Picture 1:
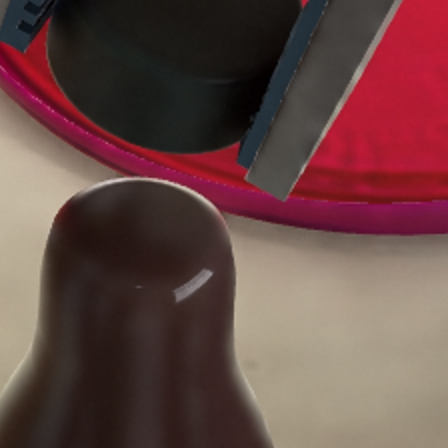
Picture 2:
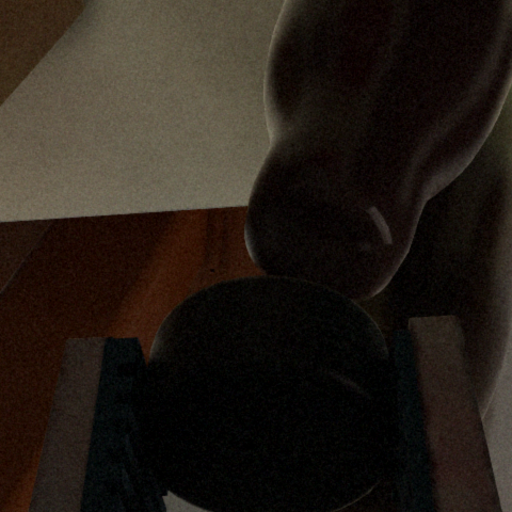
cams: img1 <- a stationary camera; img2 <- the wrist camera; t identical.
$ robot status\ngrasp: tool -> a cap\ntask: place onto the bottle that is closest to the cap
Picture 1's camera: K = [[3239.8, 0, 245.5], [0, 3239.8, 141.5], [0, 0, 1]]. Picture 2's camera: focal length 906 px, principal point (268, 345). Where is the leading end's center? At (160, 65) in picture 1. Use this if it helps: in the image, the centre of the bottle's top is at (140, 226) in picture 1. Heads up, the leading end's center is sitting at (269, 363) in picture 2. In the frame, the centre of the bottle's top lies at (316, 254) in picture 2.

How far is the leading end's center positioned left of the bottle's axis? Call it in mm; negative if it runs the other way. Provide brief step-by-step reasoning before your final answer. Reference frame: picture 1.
Leading end at (160, 65), bottle at (140, 226)
Gap along the axis ≈ 26.9 mm
Pushed straight on, it lands at (150, 214)
Its miss has a component of 9.4 px right
Scale that way ≈ 7.27 px/mm
Offset = 9.4 / 7.27 = 1.3 mm
So: -1.3
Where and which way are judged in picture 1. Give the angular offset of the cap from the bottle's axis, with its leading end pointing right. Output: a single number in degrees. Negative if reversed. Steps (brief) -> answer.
Leading end at (160, 65)
10 mm back along its center line: (179, 15)
If it were straight, that would be at (163, 7)
The difference has a component of 16.7 px right
At about 7.68 px/mm, that's 16.7 / 7.68 = 2.2 mm
Its rear end leans asin(2.2 / 10) = 13° that way, so its leading end points left
So: -13
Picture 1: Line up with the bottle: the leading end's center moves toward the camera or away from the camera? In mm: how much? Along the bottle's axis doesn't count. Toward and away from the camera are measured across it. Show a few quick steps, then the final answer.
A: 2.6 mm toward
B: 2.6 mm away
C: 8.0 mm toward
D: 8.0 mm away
Picture 1: leading end at (160, 65), bottle at (140, 226)
Picture 2: leading end at (269, 363), bottle at (316, 254)
Let g be the gap along the axis, d the offset away from picture 1's camera, and s the offset to the right in picture 1
s ≈ 1.3 mm
In picture 1 it looks 21.4 mm out along the axis: 0.73 g + 0.68 d = 21.4
In picture 2 it looks 15.6 mm out along the axis: 0.66 g - 0.57 d - 0.5 s = 15.6
Solving: g = 26.9 mm, d = 2.6 mm
So: A
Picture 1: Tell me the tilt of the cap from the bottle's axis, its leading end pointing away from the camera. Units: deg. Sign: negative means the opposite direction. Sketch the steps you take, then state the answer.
If it were straight, the cap would be seen about 50° from end-on
It's seen about 45° from end-on
Its rear end leans 50 - 45 = 5° toward the camera, so its leading end points away from the camera
So: 5
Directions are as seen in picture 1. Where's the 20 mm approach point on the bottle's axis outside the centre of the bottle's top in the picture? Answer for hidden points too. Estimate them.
(147, 116)
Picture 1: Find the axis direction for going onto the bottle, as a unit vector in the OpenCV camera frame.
[-0.06, 0.75, 0.66]
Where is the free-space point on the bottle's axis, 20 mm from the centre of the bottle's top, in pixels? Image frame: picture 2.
(283, 342)
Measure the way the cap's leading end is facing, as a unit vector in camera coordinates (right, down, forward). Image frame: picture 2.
[0.03, -0.70, 0.71]
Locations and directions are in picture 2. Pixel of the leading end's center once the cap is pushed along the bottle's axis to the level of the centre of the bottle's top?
(317, 240)
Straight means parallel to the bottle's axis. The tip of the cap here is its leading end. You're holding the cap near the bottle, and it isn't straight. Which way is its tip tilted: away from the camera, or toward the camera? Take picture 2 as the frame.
away
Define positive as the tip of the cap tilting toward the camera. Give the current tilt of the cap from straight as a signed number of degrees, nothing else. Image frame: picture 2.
-4
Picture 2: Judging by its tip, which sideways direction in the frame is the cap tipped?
Left
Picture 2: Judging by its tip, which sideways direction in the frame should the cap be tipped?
Right
